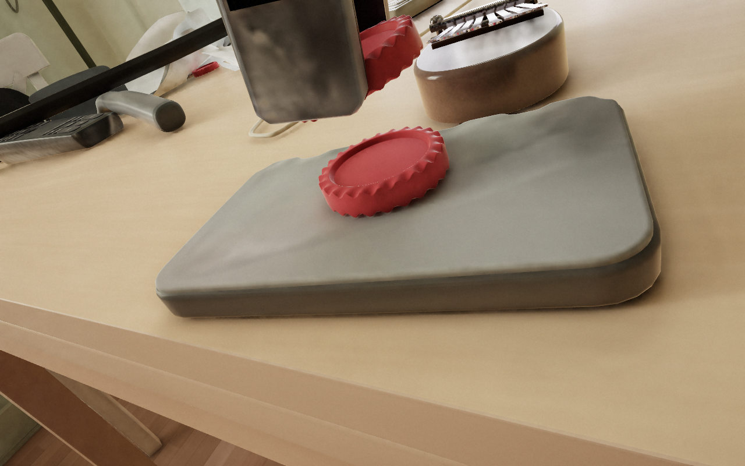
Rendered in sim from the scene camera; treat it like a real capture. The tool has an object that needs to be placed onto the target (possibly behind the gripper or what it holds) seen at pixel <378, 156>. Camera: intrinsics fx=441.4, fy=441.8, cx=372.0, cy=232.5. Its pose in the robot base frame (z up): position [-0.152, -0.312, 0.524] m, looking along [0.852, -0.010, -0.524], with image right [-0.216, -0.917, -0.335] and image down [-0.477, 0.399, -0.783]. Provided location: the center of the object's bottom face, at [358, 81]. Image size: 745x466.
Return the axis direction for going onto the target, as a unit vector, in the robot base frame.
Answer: [0.00, 0.00, -1.00]

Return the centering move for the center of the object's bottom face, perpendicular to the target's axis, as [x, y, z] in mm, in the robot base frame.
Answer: [-0.4, 1.7, 0.0]

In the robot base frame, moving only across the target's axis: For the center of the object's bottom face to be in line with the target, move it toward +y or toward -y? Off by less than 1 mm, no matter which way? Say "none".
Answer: +y

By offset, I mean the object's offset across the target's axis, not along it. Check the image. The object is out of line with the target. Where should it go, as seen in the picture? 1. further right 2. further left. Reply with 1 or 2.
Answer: 2

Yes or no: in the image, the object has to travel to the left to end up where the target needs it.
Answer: Yes

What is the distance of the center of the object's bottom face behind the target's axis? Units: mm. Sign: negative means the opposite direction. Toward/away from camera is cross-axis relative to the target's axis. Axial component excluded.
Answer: 0.6

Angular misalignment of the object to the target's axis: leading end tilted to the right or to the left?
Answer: Right

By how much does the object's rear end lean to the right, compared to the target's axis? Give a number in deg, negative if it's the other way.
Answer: -9

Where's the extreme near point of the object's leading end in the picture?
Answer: [365, 100]

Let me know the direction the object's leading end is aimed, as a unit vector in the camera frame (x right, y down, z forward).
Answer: [0.47, 0.72, 0.51]

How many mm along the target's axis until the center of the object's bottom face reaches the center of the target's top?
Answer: 18.2 mm

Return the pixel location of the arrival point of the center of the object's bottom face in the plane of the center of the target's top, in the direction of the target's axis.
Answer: [384, 153]
